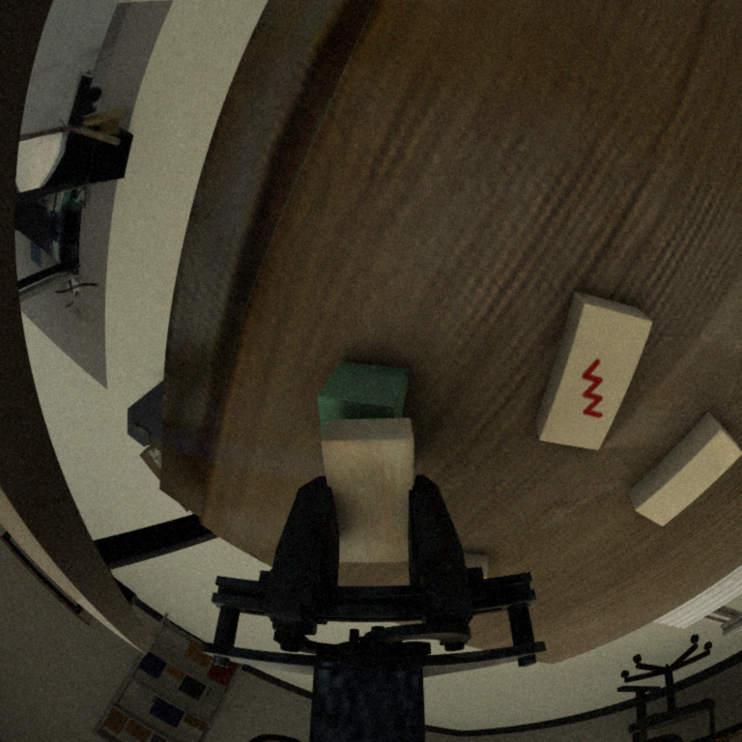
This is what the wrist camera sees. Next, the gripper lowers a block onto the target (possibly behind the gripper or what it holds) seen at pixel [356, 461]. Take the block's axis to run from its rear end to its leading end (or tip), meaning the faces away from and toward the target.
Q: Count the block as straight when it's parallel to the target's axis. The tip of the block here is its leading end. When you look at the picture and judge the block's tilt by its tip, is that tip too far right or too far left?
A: The tip is too far left.
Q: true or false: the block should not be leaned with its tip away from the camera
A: true
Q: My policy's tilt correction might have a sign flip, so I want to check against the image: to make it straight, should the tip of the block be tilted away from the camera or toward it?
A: The tip should be tilted toward the camera.
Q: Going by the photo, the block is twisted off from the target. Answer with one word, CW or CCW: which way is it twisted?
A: CCW
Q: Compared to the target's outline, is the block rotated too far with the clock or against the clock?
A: against
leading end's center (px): (373, 485)
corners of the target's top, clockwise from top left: (315, 395), (395, 407), (391, 514), (328, 501)
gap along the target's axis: 11.0 mm
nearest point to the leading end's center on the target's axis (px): (349, 480)
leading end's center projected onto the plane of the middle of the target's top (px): (380, 466)
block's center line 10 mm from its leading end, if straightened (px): (366, 504)
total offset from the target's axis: 9.9 mm
